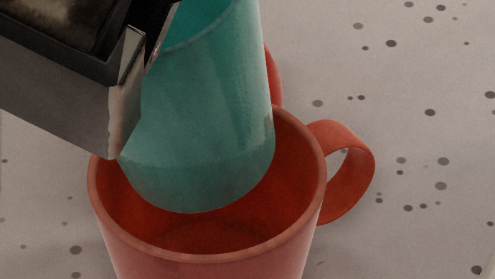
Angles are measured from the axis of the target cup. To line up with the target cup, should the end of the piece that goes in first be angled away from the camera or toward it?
toward
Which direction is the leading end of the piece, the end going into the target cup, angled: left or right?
right
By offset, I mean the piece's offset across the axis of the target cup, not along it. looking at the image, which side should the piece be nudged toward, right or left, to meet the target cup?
right
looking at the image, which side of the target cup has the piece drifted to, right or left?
left
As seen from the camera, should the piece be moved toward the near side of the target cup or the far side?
near
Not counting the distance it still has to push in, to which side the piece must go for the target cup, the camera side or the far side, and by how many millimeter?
To the camera side, 2.4 mm.
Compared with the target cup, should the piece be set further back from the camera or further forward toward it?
Further forward
